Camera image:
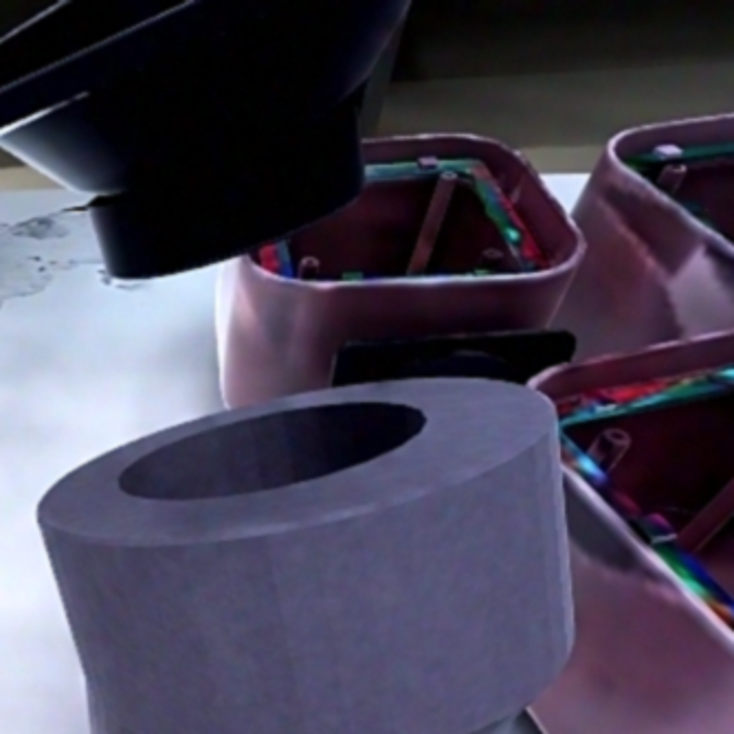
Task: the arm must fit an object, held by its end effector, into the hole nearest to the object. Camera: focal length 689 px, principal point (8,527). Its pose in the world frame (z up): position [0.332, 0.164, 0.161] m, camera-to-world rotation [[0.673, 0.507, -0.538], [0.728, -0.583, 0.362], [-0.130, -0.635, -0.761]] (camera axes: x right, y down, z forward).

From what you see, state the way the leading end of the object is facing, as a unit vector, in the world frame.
[0.41, -0.07, -0.91]
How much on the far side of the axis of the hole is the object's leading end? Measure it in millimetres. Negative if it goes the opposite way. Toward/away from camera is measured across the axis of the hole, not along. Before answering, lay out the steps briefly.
Leading end at (227,233), hole at (258,446)
Gap along the axis ≈ 30.1 mm
Pushed straight in, it lands at (277,485)
Its miss has a component of 41.2 px toward the camera
Scale that way ≈ 1.97 px/mm
Offset = 41.2 / 1.97 = 20.9 mm
So: -20.9
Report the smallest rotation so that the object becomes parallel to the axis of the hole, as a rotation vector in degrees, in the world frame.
[-9, -8, -3]
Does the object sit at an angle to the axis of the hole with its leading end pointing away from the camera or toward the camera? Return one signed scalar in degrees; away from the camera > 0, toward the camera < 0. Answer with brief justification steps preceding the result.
If it were straight, the object would be seen about 92° from end-on
It's seen about 80° from end-on
Its rear end leans 92 - 80 = 12° toward the camera, so its leading end points away from the camera
So: 12
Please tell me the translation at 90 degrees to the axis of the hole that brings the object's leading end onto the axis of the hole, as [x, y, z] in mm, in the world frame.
[-10.8, 14.4, -10.8]
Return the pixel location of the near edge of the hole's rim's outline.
(266,490)
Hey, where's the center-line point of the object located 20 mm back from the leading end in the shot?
(185,29)
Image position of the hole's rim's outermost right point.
(422,411)
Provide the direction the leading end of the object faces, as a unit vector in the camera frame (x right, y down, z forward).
[0.35, 0.83, 0.44]
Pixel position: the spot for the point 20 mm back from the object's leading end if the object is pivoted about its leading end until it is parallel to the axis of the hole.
(187,35)
